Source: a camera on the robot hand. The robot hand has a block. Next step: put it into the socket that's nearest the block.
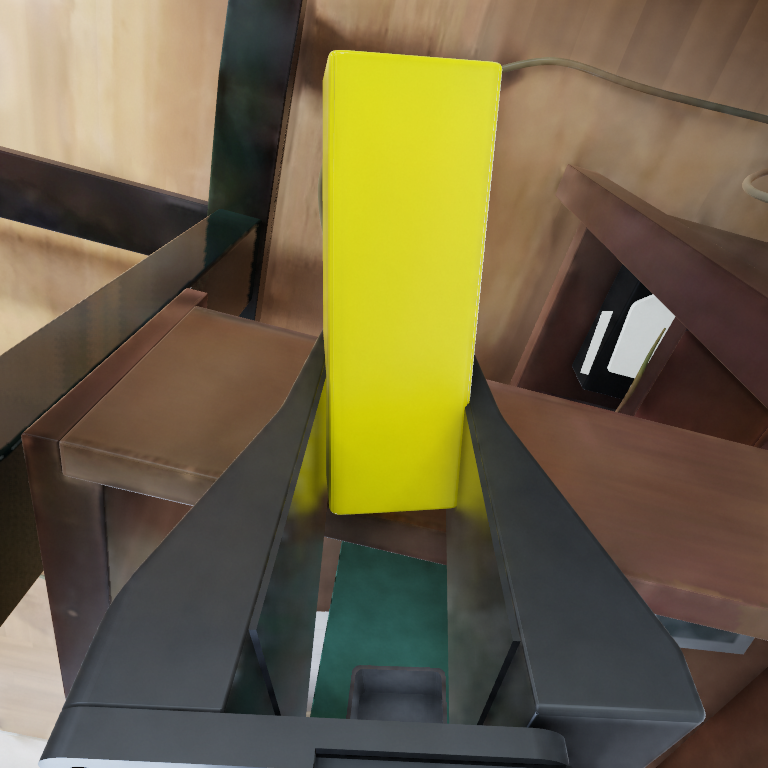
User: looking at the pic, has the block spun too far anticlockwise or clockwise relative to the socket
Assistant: anticlockwise
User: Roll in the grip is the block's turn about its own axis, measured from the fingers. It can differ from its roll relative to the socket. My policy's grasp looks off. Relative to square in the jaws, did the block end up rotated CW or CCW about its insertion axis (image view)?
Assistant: CCW
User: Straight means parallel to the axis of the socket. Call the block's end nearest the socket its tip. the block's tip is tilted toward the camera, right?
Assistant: yes
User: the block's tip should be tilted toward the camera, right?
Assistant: no
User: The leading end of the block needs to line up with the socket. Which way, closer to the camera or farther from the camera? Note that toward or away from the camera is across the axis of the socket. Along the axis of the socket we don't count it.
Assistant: closer
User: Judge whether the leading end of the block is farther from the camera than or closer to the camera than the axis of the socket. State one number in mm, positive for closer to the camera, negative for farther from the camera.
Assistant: -3
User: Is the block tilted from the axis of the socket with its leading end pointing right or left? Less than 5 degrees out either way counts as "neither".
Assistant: left
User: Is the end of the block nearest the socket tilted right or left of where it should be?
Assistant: left
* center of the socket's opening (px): (396, 715)
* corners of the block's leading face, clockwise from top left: (323, 451), (431, 447), (461, 510), (329, 517)
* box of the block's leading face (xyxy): [323, 447, 461, 517]
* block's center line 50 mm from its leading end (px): (397, 255)
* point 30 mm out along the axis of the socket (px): (390, 658)
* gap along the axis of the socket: 94 mm
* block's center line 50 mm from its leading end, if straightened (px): (367, 265)
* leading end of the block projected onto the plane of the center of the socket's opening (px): (406, 704)
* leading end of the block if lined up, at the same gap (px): (371, 488)
